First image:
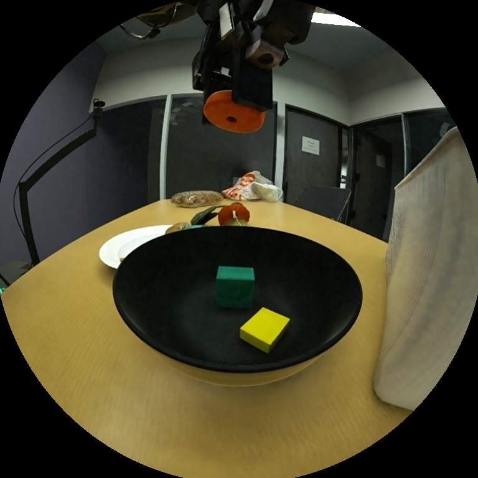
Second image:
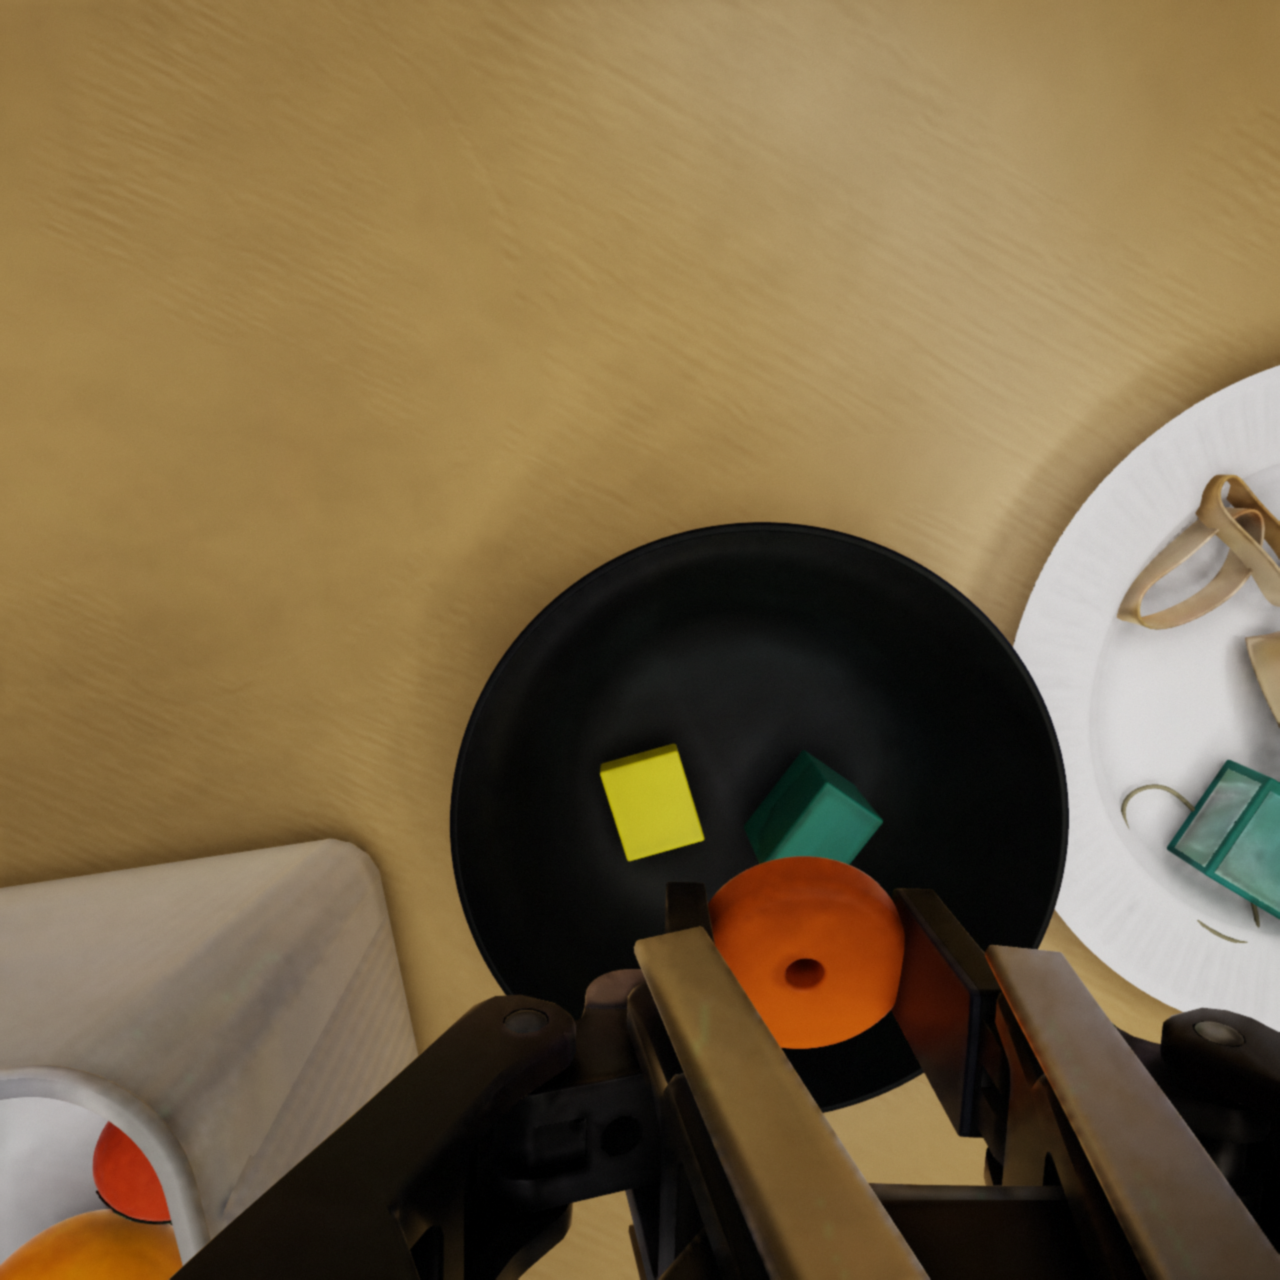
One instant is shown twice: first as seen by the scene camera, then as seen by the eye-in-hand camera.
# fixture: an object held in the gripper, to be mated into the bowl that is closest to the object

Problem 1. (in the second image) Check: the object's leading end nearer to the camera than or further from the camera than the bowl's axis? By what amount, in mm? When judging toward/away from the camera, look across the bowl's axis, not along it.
12.4 mm nearer
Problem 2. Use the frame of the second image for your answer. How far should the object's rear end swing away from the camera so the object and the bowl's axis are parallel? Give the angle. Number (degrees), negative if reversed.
-16
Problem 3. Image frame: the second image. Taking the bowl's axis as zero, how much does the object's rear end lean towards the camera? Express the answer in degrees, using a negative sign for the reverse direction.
-16
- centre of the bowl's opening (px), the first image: (239, 254)
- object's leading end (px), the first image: (231, 119)
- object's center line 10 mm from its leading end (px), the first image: (236, 107)
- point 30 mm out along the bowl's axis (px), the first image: (241, 213)
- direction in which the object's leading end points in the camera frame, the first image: [-0.27, 0.95, 0.15]
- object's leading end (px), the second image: (796, 934)
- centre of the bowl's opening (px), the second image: (757, 834)
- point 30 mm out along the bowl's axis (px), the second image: (770, 875)
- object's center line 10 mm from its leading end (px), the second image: (805, 975)
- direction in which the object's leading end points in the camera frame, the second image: [0.01, -0.40, 0.92]
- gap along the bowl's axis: 89.1 mm
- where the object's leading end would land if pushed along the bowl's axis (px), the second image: (747, 791)
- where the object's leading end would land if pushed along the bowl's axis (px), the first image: (226, 260)
